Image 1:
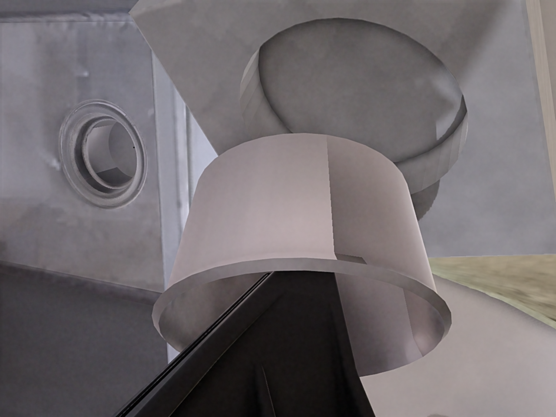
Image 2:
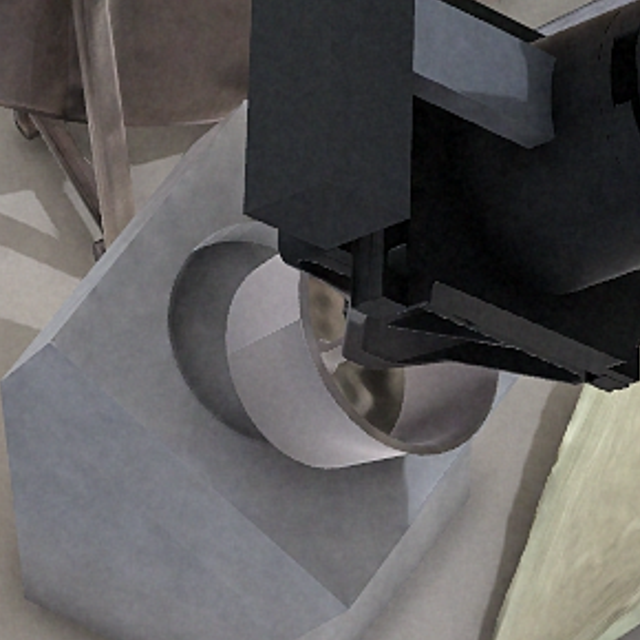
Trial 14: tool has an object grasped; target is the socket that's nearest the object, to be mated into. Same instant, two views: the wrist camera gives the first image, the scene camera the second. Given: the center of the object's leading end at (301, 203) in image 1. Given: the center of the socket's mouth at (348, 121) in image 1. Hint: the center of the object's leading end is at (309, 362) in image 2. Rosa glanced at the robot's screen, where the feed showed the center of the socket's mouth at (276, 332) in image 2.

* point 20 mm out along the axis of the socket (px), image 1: (330, 173)
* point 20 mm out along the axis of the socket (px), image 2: (307, 310)
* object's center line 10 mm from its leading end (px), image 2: (335, 352)
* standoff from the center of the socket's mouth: 20.8 mm
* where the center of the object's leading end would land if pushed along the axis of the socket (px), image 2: (276, 385)
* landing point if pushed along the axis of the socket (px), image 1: (320, 150)

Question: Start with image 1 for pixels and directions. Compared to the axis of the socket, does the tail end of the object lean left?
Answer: no

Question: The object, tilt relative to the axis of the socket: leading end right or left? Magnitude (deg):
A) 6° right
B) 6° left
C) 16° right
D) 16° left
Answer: D

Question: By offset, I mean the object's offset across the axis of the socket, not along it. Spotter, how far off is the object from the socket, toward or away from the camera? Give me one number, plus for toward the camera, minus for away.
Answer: -13.7 mm

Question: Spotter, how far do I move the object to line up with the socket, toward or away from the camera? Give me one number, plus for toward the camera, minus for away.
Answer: +13.7 mm

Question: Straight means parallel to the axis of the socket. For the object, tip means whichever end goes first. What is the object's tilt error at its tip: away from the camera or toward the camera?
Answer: The tip is off by 4° toward the camera.

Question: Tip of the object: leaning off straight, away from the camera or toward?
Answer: Toward

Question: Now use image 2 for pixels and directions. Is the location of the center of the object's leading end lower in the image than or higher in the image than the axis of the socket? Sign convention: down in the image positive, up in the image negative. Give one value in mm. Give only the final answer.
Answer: 14.5

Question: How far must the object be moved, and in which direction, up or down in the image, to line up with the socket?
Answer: 14.5 mm up

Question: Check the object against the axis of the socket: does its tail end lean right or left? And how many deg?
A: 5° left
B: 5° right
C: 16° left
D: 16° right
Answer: D

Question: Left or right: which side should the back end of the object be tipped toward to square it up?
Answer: Left
